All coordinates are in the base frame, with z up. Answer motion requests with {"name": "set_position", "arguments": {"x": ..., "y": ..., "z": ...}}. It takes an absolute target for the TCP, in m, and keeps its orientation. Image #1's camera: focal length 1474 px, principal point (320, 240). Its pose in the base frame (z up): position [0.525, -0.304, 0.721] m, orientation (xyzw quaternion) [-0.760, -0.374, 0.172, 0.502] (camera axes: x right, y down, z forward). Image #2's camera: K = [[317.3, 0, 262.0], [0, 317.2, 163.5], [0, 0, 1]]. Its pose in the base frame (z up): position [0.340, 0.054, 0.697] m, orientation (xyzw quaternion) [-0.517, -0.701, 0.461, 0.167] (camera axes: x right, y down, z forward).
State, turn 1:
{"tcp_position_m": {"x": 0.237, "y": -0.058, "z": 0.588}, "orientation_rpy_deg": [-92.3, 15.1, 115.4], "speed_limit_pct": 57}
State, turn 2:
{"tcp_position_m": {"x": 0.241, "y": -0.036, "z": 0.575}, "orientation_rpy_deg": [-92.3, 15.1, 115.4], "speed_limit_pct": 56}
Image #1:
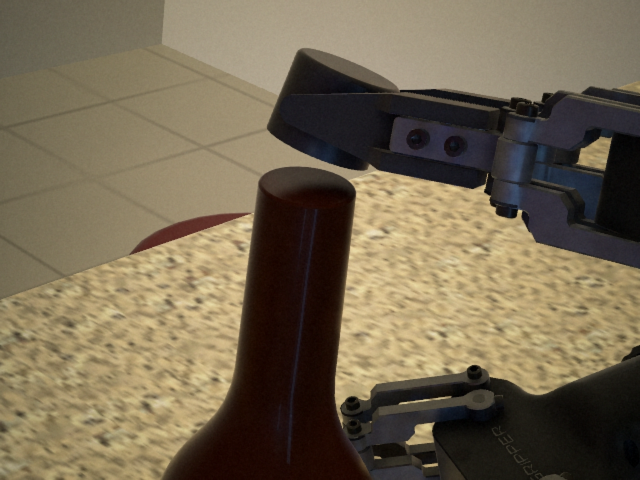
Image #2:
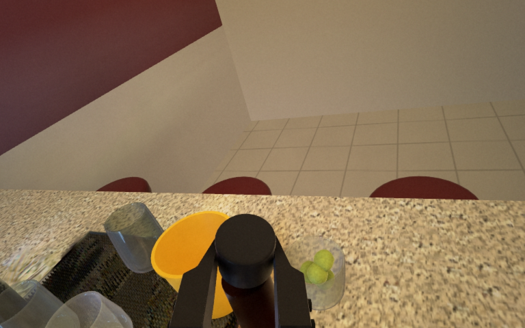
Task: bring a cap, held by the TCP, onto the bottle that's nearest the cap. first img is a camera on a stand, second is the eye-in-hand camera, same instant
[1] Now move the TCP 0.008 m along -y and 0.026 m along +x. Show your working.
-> Now at {"x": 0.241, "y": -0.036, "z": 0.575}
Move by {"x": 0.026, "y": -0.008, "z": 0.000}
x: 0.241 + 0.026 = 0.267
y: -0.036 - 0.008 = -0.044
z: 0.575 + 0.000 = 0.575
So: {"name": "set_position", "arguments": {"x": 0.267, "y": -0.044, "z": 0.575}}

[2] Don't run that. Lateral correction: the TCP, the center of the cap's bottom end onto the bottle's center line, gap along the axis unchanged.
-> {"name": "set_position", "arguments": {"x": 0.243, "y": -0.040, "z": 0.575}}

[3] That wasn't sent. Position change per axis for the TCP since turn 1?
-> {"x": 0.004, "y": 0.022, "z": -0.013}
